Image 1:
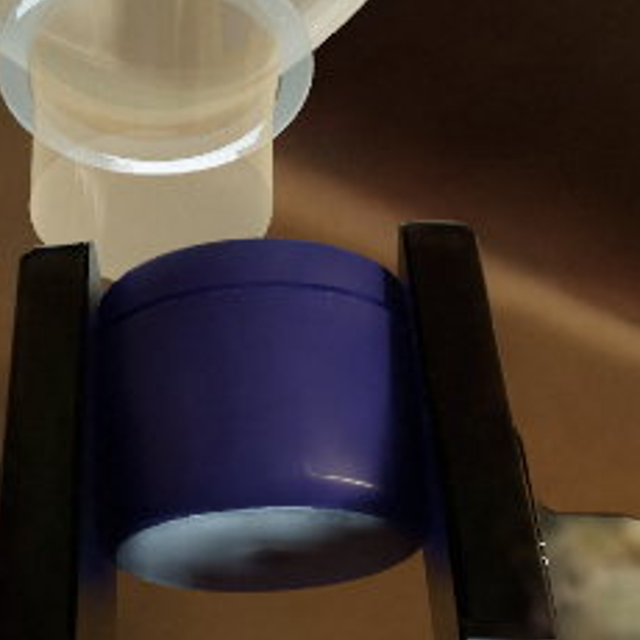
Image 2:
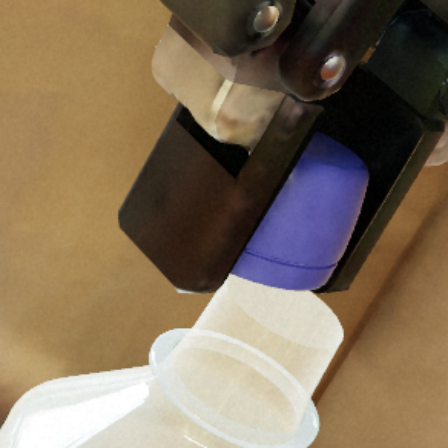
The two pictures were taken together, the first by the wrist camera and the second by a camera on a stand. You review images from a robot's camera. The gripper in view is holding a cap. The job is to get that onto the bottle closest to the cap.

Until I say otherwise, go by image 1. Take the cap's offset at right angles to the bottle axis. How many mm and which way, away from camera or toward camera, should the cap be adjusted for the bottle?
6.0 mm toward the camera.
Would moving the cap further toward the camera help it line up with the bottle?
Yes
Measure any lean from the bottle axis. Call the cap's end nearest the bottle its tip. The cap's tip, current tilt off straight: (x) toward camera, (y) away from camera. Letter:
x
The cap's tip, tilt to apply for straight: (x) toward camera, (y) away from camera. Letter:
y
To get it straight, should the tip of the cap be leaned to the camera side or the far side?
Lean it 10° to the far side.
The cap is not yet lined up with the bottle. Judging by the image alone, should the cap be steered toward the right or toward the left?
Toward the left
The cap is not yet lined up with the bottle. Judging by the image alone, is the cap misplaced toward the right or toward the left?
Toward the right
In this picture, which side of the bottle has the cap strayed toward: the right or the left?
It has strayed toward the right.
